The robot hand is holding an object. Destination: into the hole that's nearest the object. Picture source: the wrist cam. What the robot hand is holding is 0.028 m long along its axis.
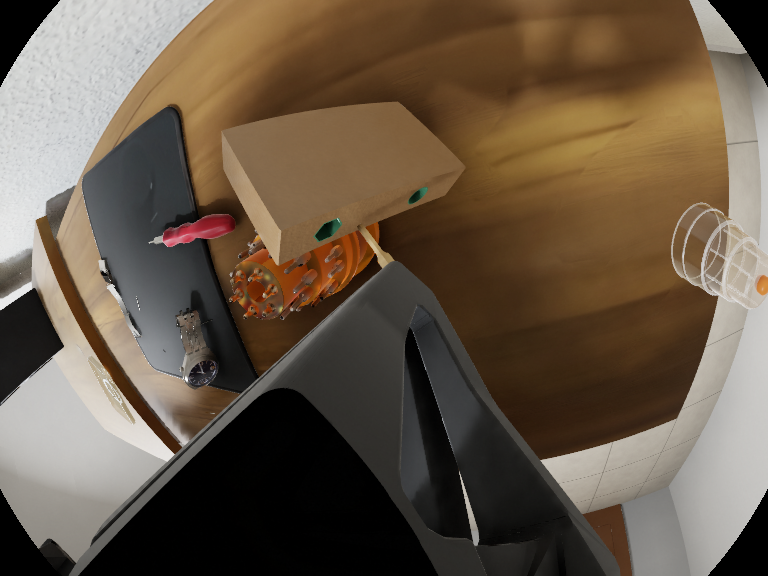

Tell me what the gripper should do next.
Swing the object's rear end 9° toward the camera, pivoting on its leading end. Move the object 6.9 mm left and 7.2 mm toward the camera. Then guide it straight in.
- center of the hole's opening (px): (328, 230)
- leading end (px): (358, 224)
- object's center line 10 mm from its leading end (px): (381, 255)

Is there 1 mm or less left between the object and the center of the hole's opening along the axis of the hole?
yes
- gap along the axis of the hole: 0.5 mm
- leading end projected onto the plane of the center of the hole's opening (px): (357, 222)
